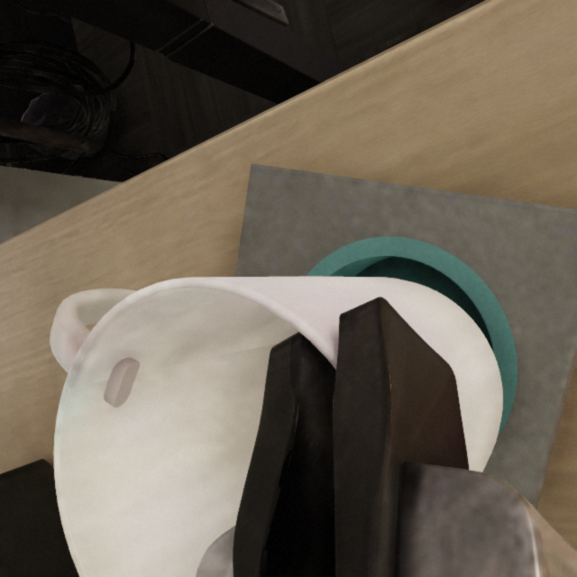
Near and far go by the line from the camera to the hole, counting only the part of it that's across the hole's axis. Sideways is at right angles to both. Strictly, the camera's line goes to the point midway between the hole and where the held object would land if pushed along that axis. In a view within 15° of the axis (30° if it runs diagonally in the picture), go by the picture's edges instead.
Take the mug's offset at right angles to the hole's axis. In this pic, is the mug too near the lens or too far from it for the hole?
Too near
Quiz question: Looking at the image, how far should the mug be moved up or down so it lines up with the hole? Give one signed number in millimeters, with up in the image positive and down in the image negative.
+7.3 mm
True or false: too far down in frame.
True
